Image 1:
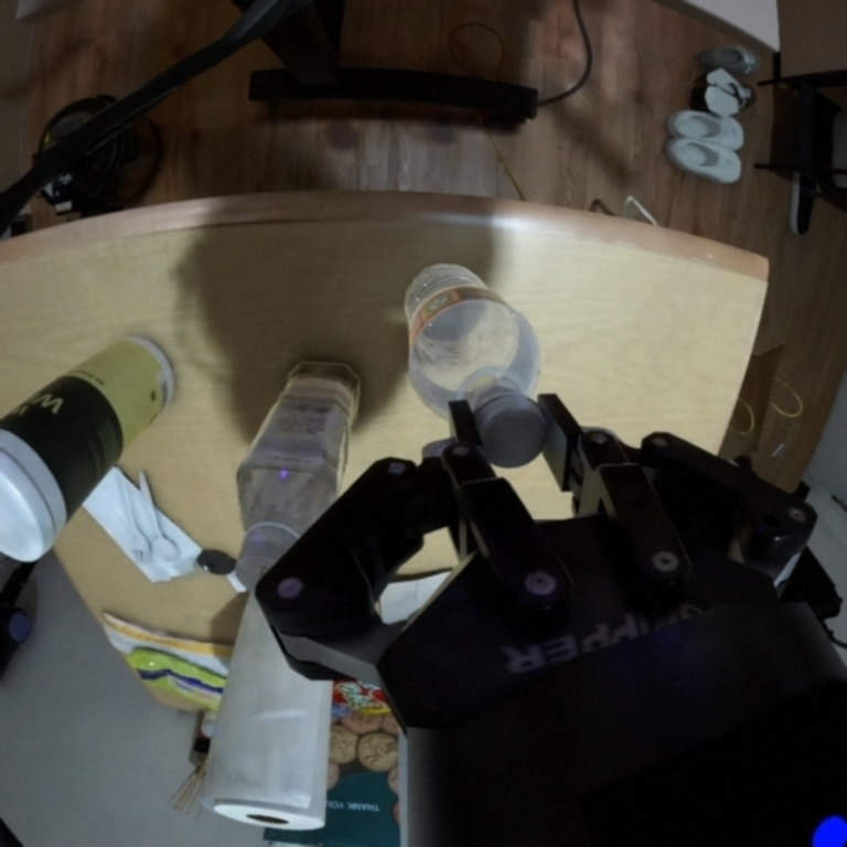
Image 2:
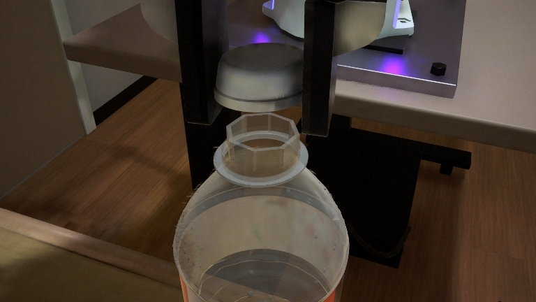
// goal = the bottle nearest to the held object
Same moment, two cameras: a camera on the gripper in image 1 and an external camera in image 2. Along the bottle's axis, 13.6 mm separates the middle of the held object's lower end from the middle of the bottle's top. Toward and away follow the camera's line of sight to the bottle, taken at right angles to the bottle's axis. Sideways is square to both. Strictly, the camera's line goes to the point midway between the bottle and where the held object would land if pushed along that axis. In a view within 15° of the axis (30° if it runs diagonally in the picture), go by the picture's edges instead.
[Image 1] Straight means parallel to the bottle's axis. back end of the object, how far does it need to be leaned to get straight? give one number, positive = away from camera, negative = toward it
+4°
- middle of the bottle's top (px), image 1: (498, 409)
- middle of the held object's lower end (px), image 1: (506, 426)
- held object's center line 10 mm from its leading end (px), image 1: (511, 438)
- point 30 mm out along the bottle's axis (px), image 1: (515, 448)
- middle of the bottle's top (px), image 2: (262, 130)
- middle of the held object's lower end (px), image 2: (262, 93)
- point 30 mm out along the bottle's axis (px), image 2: (262, 40)
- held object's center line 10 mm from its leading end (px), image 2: (262, 61)
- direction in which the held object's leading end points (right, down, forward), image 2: [0.00, 0.86, 0.52]
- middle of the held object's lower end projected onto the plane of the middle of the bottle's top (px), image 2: (262, 131)
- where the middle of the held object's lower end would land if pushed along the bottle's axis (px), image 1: (498, 410)
